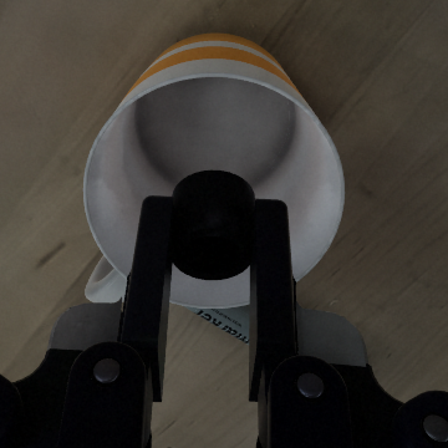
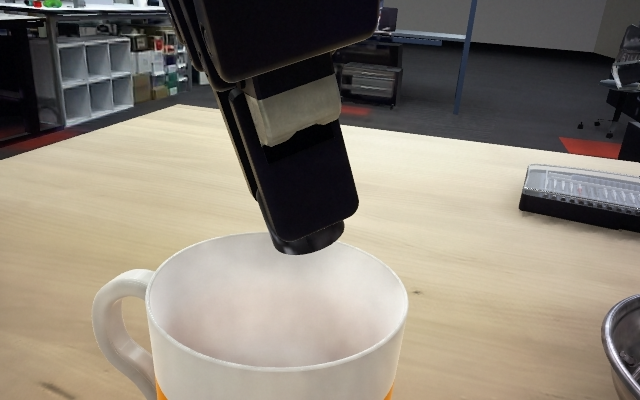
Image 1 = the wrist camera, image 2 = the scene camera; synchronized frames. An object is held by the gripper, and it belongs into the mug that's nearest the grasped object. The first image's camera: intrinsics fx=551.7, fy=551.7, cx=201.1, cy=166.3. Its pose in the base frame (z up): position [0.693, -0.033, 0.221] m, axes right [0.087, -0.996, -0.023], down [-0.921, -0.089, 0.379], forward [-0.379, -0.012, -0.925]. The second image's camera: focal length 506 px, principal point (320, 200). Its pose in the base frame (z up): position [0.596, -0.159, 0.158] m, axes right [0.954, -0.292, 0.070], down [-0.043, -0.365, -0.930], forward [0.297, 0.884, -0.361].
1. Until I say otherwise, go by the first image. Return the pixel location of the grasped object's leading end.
(213, 200)
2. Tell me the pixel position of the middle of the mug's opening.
(212, 201)
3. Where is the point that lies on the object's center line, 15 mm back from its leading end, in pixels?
(211, 248)
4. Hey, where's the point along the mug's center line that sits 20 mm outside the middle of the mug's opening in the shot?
(212, 237)
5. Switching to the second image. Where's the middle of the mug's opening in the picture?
(280, 285)
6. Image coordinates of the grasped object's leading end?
(308, 233)
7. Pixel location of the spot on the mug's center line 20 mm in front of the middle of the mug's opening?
(283, 220)
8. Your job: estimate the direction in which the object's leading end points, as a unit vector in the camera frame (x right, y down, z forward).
[0.25, 0.86, 0.45]
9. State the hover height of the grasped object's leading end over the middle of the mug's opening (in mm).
15.3 mm
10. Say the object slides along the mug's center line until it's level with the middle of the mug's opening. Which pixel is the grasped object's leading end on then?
(305, 281)
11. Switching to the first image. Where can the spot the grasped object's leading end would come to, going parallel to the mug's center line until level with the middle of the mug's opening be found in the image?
(213, 175)
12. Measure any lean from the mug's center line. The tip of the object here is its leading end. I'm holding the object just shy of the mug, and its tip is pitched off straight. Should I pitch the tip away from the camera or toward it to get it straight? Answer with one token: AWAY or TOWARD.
AWAY
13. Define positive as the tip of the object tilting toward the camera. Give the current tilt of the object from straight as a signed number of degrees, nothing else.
20
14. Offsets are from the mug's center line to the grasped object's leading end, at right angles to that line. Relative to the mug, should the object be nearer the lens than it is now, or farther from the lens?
Farther
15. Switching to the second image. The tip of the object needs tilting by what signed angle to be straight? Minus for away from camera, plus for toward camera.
+6°
